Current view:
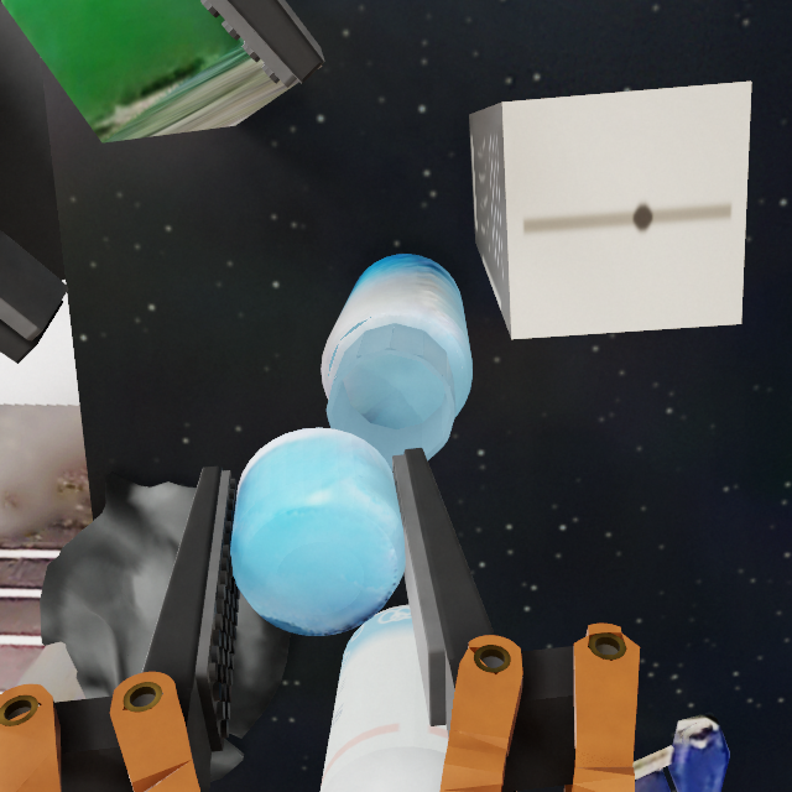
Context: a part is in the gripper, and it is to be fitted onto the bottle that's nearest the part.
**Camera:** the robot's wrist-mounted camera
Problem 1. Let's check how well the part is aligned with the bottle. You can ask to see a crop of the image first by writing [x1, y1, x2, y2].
[40, 170, 510, 640]
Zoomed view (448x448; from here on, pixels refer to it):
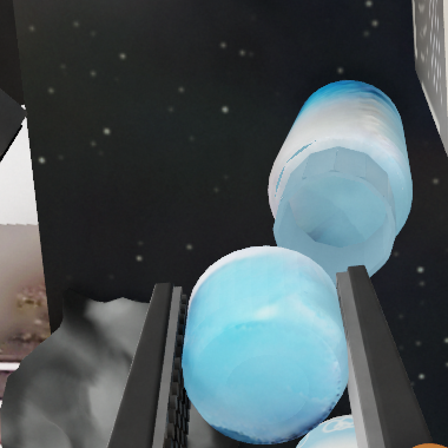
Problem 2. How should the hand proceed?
Tilt the part's rear end 9° left and 4° toward the camera, pivoting on its leading end. Move the part 12.5 mm right and 20.9 mm toward the camera. Then push it straight on.
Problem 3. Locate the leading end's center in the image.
(264, 314)
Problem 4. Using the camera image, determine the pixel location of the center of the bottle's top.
(334, 230)
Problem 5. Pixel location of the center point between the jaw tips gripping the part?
(264, 310)
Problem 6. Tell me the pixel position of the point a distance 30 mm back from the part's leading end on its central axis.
(267, 383)
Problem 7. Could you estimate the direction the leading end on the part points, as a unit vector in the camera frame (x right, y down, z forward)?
[-0.10, -0.40, 0.91]
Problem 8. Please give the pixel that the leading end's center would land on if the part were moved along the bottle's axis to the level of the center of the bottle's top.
(272, 290)
